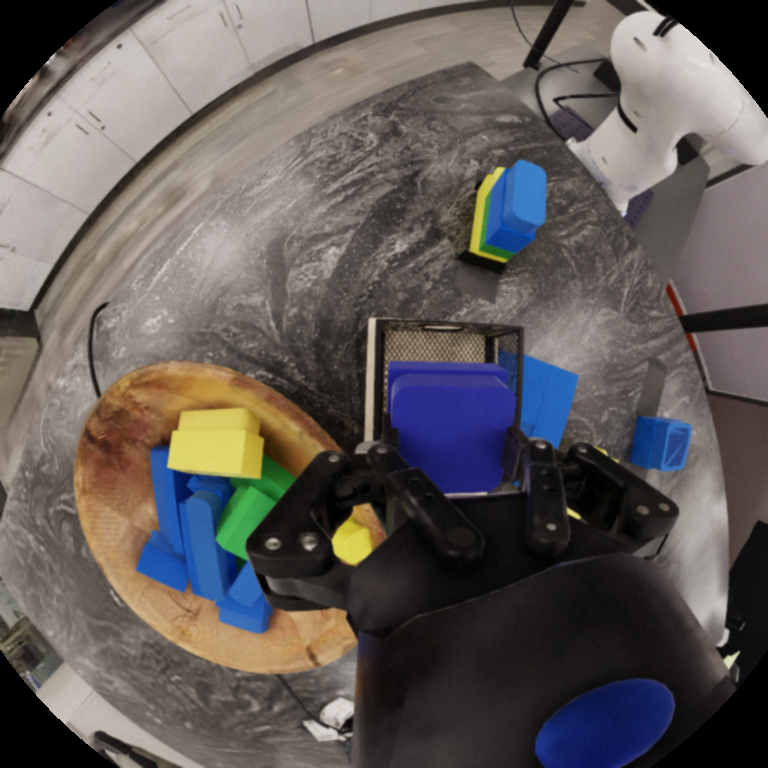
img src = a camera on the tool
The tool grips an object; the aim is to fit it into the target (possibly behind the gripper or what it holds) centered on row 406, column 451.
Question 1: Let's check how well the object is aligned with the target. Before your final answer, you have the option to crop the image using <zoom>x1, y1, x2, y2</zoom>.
<zoom>300, 250, 620, 570</zoom>
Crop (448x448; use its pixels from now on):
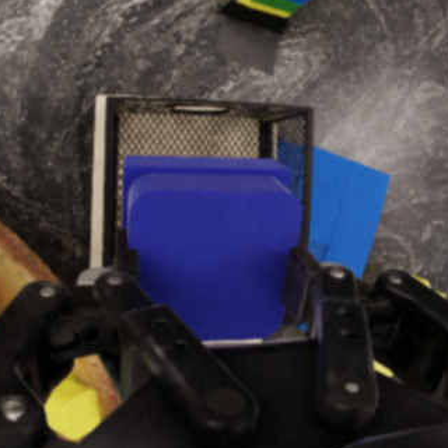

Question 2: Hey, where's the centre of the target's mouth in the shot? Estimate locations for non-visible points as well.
(212, 218)

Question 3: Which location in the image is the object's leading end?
(196, 229)

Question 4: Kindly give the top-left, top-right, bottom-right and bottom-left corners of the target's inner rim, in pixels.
(112, 99), (307, 109), (295, 323), (107, 328)

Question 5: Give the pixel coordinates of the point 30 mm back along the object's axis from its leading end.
(209, 261)

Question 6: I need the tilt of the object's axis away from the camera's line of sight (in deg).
25°

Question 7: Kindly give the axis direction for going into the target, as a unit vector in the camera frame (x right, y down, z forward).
[-0.03, -0.05, 1.00]

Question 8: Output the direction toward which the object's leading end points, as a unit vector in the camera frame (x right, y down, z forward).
[0.01, -0.31, 0.95]

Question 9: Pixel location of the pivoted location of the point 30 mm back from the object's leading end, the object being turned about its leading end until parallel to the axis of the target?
(213, 241)

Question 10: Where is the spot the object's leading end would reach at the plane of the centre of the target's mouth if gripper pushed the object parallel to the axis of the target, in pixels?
(190, 225)

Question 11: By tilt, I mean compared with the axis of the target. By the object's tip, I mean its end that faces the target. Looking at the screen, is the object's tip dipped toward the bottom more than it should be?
No

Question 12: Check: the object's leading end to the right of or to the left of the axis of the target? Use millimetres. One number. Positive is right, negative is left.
-10.2

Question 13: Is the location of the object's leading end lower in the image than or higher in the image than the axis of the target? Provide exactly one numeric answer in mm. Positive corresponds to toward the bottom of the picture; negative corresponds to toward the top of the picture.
3.0

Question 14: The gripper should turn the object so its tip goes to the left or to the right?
So the tip goes to the left.

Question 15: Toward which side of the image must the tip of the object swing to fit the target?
Left

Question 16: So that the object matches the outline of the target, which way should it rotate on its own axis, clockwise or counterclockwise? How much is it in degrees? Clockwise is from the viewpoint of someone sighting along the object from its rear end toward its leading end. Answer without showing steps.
clockwise, 1°
